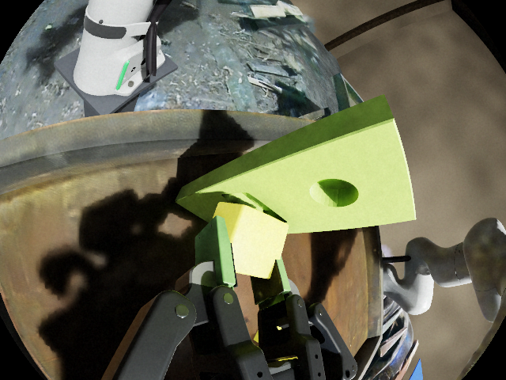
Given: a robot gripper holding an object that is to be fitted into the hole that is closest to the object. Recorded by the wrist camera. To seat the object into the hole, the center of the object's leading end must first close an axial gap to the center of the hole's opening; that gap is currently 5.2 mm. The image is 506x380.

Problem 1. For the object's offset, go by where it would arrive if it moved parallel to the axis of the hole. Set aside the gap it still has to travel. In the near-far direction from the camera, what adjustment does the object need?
Move it farther from the camera.
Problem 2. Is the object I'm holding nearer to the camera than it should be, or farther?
It's nearer than it should be.
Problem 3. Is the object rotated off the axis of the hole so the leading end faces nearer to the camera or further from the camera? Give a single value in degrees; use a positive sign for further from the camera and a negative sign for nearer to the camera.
-12
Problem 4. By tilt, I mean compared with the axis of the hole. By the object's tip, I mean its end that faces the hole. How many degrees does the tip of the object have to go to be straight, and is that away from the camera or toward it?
12°, away from the camera
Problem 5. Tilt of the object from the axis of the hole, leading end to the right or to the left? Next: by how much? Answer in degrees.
3° left
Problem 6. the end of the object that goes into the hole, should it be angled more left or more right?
right
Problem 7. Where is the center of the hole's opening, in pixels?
(254, 209)
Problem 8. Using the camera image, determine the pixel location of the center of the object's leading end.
(254, 213)
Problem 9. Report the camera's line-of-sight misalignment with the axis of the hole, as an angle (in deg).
66
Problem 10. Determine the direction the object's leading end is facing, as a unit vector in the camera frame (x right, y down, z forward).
[0.27, -0.92, 0.30]
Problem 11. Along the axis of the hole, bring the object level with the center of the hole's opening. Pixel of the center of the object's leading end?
(257, 205)
